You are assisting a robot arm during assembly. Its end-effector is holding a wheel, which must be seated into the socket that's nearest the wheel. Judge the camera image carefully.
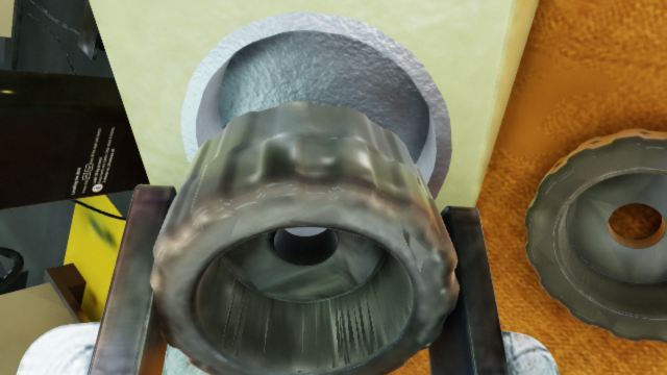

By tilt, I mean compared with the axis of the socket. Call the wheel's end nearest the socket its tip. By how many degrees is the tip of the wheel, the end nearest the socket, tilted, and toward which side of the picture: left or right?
9° to the left
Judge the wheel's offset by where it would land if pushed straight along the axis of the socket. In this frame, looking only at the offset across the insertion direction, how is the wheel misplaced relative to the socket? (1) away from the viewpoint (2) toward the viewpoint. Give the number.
1
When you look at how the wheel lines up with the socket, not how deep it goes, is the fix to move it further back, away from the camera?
No
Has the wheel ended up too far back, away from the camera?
Yes
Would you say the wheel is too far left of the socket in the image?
No
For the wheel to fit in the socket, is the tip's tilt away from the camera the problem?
Yes
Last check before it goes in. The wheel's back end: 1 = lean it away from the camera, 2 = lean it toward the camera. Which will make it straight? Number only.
1
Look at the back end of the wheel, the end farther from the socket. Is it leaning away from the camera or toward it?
Toward it
